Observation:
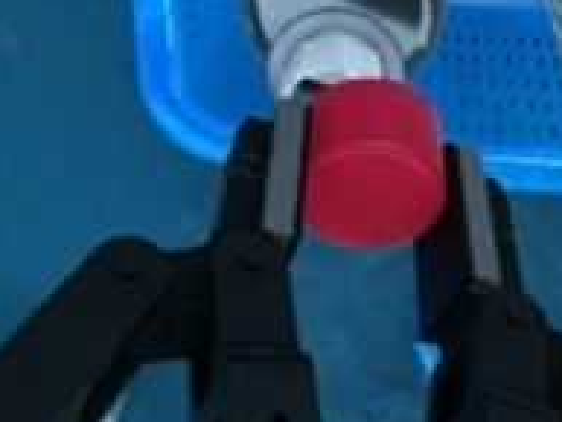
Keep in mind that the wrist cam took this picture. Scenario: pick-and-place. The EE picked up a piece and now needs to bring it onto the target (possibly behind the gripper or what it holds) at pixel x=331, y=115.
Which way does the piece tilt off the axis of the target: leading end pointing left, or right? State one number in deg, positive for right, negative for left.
-1.5

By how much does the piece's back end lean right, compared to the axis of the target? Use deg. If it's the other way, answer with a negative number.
1.5

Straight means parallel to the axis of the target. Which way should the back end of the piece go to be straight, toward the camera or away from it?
Toward the camera, by 14.4°.

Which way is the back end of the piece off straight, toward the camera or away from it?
Away from the camera, by 14.4°.

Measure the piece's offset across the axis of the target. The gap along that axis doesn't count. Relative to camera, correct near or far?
Far
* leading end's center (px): [368, 133]
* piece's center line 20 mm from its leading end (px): [368, 201]
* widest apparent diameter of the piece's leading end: 142 px
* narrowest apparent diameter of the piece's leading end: 106 px
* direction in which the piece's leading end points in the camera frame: [0.00, -0.70, 0.71]
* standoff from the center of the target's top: 9.8 mm
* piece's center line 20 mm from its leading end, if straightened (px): [367, 181]
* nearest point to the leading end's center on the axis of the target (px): [329, 135]
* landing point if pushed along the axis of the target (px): [369, 113]
